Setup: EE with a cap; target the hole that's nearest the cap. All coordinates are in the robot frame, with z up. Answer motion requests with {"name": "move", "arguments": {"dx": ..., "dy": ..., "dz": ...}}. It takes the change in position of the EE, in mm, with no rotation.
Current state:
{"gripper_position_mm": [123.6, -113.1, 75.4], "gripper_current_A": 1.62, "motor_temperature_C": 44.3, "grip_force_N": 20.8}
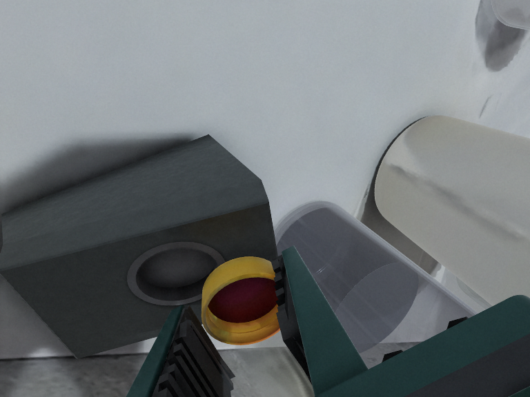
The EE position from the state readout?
[123.6, -113.1, 75.4]
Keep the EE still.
{"name": "move", "arguments": {"dx": 0.0, "dy": 0.0, "dz": 0.0}}
